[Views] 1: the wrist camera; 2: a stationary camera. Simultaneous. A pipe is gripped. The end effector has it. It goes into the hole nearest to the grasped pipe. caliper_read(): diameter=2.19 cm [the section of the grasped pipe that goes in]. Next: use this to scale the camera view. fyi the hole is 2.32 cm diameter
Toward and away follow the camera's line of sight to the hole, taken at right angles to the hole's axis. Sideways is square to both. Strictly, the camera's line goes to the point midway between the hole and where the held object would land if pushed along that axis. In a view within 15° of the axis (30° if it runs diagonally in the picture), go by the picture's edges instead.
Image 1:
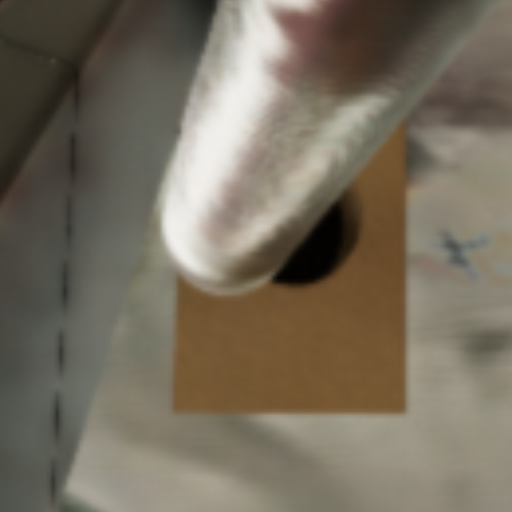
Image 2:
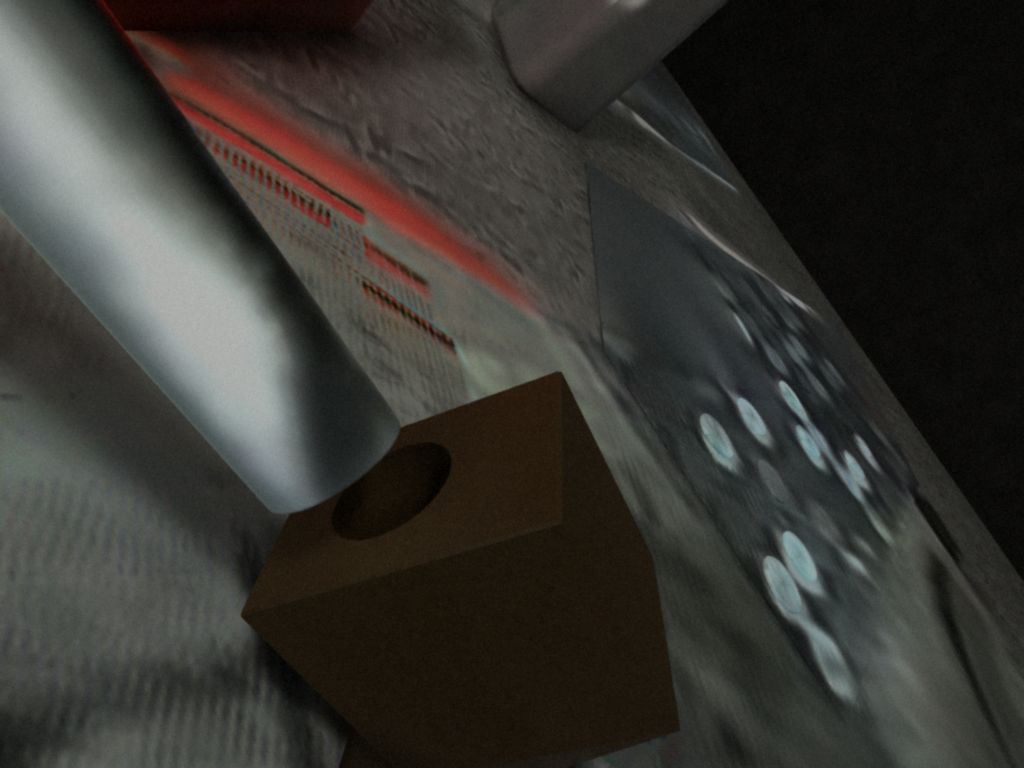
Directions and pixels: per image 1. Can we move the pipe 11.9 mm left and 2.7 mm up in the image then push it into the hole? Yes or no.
No. That move goes the wrong way. Tilt the pipe's back end 2° down in the image, pivoting on its leading end. Shift the pipe 11.9 mm right and 2.7 mm up in the image. Then slide it straight in.
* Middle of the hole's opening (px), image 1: (295, 213)
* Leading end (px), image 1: (228, 224)
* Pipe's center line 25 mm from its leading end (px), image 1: (236, 206)
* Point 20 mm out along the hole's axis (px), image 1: (302, 204)
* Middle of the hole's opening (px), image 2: (391, 488)
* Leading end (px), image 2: (337, 465)
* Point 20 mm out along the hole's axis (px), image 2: (326, 398)
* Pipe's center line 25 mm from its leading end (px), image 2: (225, 324)
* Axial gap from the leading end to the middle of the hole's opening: 14.9 mm
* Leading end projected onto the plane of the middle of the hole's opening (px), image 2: (390, 534)
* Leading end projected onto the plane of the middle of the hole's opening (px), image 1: (225, 230)
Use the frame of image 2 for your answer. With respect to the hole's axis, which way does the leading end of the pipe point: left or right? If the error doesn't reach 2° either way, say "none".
none
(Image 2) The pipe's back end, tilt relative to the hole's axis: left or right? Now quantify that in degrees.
1° left
